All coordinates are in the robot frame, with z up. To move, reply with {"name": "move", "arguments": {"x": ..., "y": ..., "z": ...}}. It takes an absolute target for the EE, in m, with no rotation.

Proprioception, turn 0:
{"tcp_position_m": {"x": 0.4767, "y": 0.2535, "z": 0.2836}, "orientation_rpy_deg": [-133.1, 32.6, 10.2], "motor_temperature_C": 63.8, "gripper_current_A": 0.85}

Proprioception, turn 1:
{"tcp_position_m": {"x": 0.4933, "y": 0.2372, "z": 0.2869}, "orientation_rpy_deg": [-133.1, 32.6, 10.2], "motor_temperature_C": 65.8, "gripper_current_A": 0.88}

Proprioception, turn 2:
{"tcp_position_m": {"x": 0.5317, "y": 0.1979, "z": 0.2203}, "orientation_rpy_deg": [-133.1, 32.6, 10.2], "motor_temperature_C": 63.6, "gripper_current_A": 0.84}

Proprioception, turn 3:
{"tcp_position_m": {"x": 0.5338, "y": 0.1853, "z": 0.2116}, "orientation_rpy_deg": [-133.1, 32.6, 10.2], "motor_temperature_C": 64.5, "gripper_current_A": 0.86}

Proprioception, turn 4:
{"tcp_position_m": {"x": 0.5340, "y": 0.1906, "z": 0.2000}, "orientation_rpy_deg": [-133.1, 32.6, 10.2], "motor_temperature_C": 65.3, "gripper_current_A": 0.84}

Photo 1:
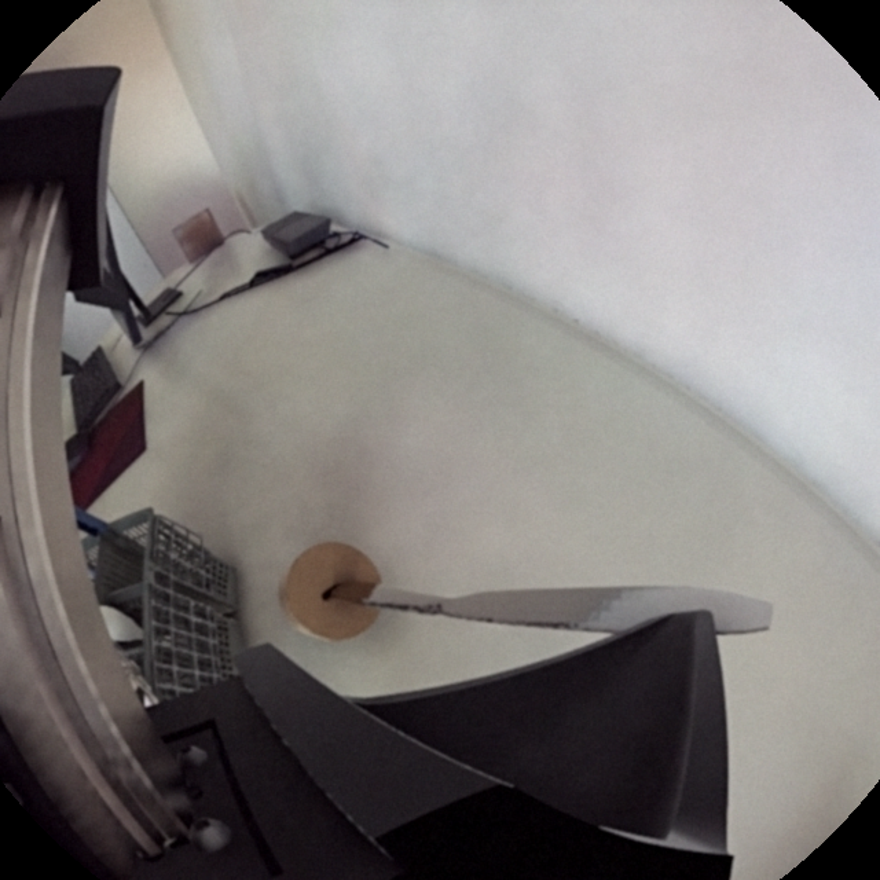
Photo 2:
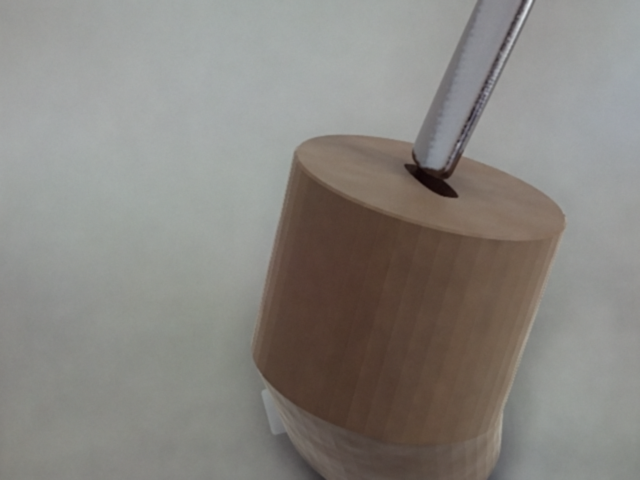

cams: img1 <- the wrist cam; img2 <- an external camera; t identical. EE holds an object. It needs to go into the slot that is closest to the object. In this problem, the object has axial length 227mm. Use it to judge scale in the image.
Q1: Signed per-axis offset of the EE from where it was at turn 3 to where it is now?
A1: {"x": 0.0002, "y": 0.0053, "z": -0.0116}
